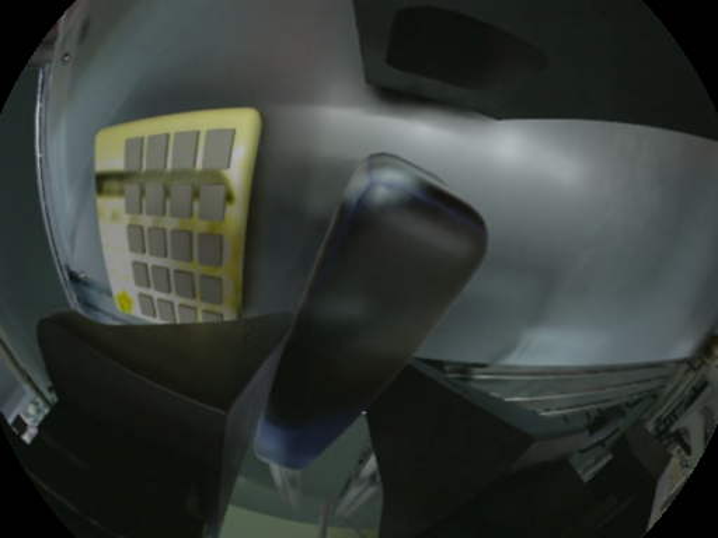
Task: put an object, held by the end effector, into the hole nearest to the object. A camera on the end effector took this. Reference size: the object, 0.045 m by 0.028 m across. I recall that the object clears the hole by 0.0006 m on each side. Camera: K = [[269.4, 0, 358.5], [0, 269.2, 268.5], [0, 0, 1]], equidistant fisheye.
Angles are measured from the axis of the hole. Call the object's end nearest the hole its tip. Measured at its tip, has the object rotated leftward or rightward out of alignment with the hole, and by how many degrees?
Rightward, 12.5°
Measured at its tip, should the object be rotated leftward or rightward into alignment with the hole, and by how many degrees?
Leftward, 12.5°
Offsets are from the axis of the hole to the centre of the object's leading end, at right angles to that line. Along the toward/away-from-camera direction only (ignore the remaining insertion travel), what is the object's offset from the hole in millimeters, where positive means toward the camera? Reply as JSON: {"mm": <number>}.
{"mm": 3.5}
